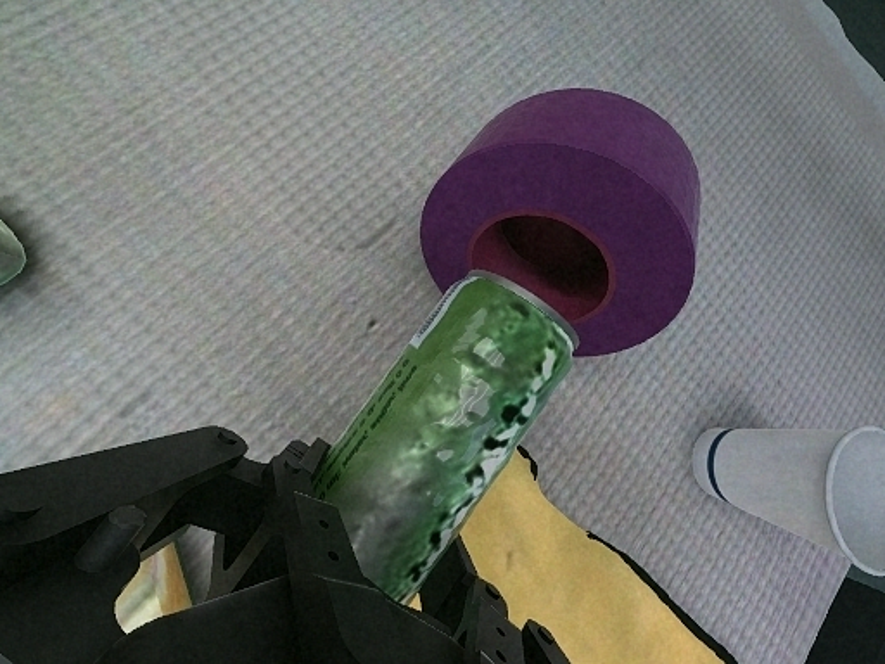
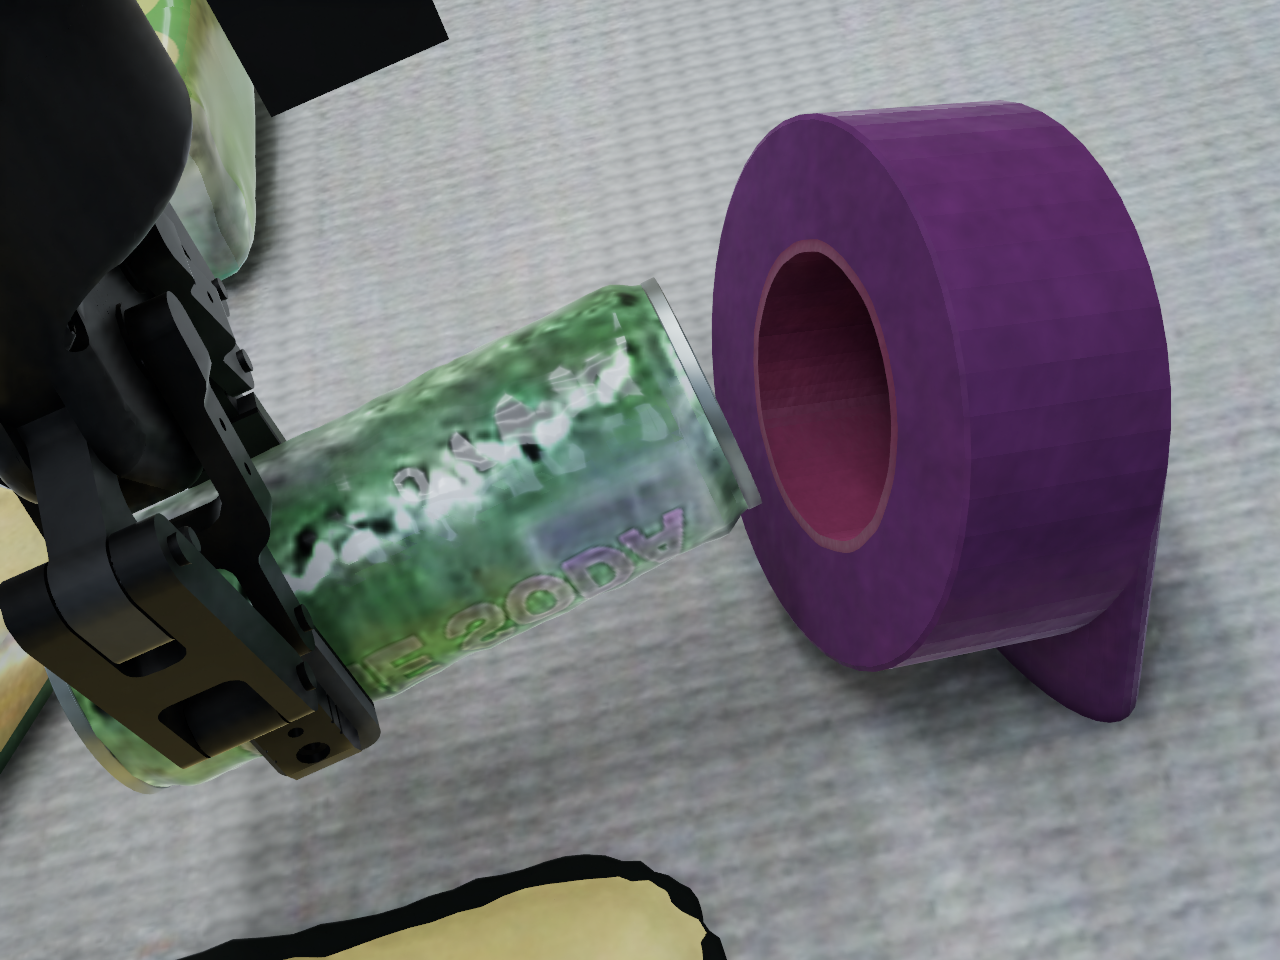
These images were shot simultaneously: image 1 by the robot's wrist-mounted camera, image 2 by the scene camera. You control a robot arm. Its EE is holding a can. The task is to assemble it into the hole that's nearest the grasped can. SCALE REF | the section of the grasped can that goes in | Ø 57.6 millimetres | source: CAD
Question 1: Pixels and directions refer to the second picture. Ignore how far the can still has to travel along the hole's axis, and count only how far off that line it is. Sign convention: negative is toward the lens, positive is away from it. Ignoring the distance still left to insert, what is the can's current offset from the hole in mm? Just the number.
-2.5

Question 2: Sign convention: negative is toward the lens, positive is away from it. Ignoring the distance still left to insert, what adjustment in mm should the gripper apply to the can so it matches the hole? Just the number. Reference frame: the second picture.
2.5

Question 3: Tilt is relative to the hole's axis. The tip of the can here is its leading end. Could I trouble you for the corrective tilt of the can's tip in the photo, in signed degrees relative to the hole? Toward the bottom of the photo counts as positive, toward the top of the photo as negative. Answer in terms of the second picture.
+18°

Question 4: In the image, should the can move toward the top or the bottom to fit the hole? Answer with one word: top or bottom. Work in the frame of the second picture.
bottom

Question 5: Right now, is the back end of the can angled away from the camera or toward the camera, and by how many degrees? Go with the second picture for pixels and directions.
Away from the camera, 20 degrees
